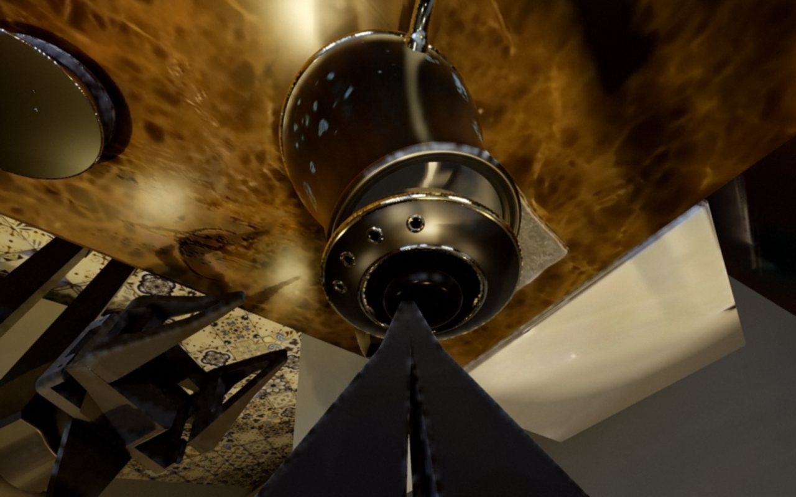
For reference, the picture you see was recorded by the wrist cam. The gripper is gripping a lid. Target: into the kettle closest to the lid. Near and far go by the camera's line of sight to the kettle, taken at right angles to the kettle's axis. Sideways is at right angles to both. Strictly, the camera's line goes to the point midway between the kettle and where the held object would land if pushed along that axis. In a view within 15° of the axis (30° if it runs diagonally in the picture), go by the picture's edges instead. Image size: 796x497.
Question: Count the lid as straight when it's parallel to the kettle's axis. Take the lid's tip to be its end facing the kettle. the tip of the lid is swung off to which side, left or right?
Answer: right

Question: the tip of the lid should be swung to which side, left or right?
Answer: left

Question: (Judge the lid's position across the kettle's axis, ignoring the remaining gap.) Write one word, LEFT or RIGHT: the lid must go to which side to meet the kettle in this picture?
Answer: RIGHT
